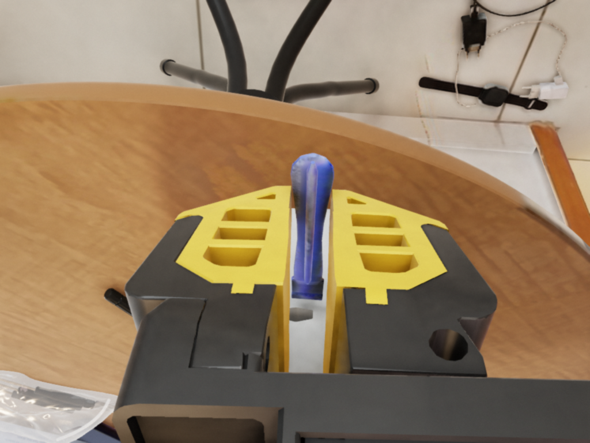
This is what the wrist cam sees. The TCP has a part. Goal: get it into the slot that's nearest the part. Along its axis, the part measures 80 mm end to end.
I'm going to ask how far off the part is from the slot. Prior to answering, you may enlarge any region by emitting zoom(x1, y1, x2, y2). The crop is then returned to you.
zoom(210, 180, 370, 340)
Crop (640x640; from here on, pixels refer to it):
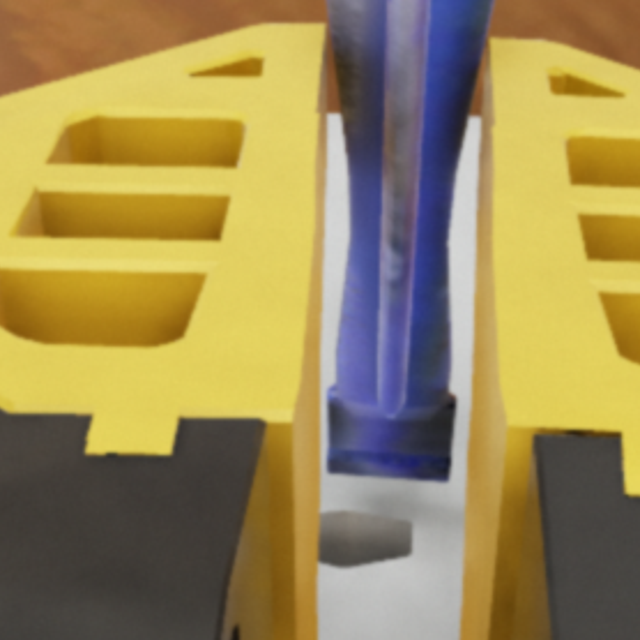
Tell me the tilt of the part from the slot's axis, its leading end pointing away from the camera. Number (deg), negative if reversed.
+9.0
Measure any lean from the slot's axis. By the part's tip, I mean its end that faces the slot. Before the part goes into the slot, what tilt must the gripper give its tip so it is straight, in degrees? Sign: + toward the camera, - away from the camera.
+9.0°
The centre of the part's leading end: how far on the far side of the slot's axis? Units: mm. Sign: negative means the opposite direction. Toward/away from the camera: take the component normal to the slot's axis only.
+2.4
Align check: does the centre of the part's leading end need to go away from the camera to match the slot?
No
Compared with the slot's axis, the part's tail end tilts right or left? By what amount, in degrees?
Right, 0.7°
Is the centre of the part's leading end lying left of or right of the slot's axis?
Right
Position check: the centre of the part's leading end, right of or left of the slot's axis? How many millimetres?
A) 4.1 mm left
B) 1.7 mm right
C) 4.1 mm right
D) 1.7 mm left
C
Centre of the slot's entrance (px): x=344, y=538
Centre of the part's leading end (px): x=388, y=464
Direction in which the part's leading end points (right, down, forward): [0.00, 0.53, 0.85]
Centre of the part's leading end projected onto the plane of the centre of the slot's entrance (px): x=388, y=516
